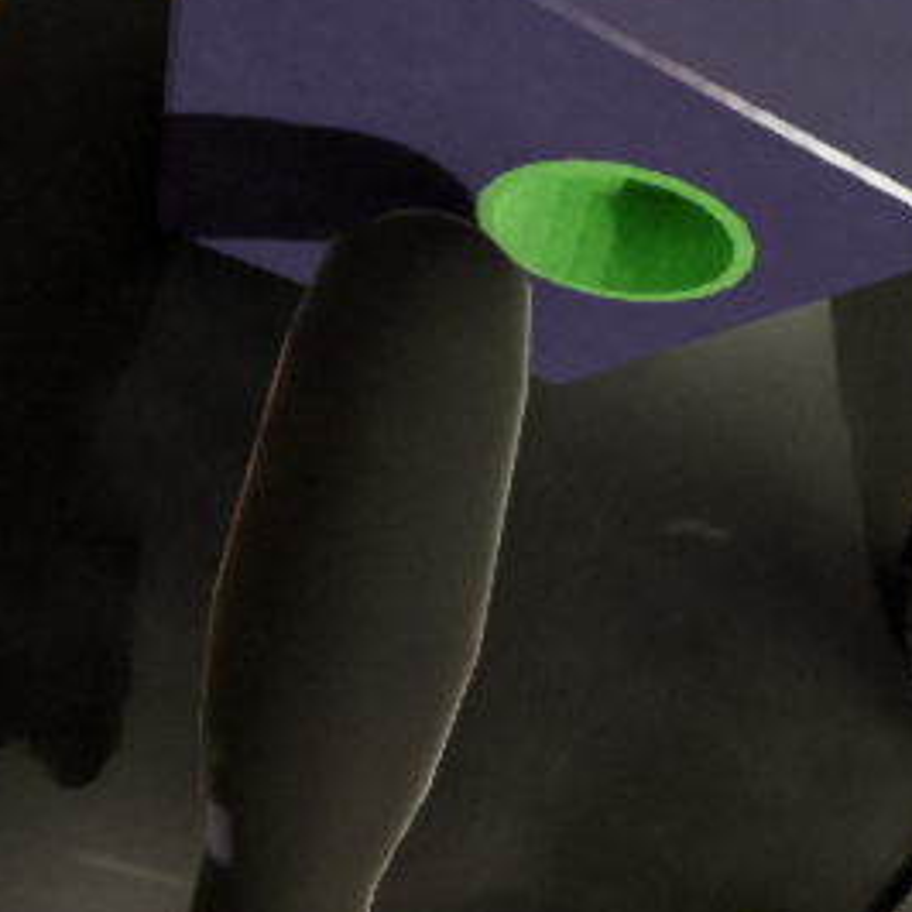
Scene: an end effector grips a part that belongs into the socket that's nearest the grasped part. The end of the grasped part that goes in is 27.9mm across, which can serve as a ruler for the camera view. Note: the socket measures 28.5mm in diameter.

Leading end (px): x=440, y=235
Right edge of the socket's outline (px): x=726, y=271
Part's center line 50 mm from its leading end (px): x=334, y=636
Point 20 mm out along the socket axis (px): x=558, y=404
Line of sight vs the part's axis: 68 degrees
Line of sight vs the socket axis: 66 degrees
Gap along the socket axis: 5.0 mm
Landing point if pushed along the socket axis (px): x=453, y=193
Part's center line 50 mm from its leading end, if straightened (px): x=325, y=634

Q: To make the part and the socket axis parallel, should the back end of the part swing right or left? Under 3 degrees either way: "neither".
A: neither

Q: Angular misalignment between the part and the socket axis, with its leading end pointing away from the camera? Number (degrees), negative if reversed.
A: 0
